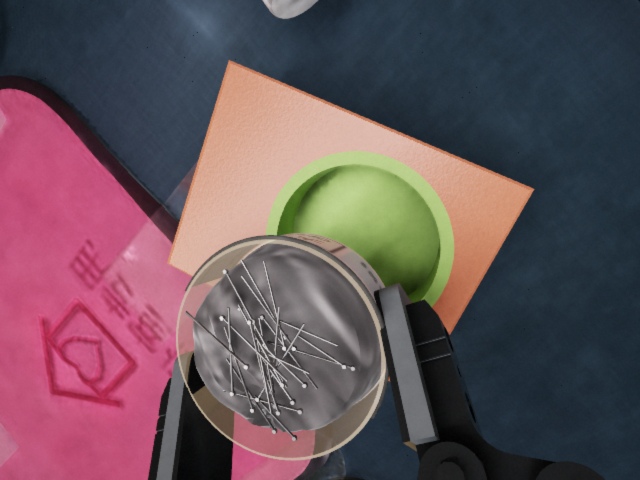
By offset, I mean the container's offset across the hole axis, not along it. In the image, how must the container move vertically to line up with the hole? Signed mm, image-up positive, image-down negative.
+18.5 mm
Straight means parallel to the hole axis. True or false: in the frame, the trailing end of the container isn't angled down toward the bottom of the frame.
True
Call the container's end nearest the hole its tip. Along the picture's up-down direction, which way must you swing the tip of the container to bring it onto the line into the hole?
Upward
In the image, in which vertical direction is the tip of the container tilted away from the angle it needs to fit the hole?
Down
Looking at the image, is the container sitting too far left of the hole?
Yes
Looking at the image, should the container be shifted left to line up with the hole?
No
